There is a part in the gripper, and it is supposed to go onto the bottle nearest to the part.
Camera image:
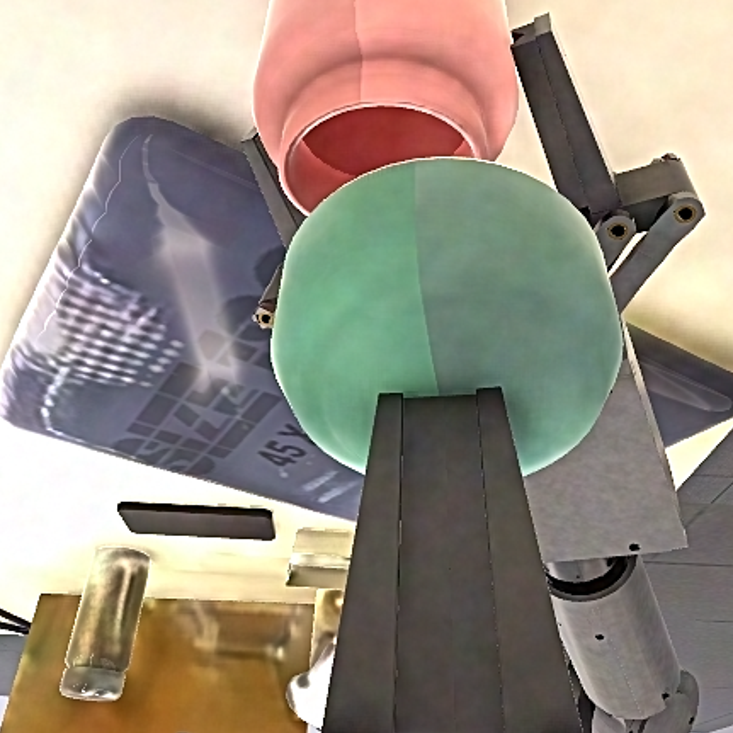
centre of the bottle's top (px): [382, 174]
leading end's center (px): [439, 284]
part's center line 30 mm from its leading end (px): [442, 378]
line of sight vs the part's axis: 39°
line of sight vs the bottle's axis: 45°
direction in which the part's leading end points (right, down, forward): [0.08, -0.57, 0.82]
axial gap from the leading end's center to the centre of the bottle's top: 0.0380 m
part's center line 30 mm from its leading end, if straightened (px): [444, 400]
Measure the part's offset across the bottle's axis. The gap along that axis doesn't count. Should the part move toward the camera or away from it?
away
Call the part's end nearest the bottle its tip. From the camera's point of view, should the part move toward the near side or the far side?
Toward the far side.
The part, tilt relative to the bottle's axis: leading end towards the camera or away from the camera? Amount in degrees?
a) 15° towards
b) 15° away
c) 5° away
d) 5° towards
b
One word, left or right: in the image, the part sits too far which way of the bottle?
right
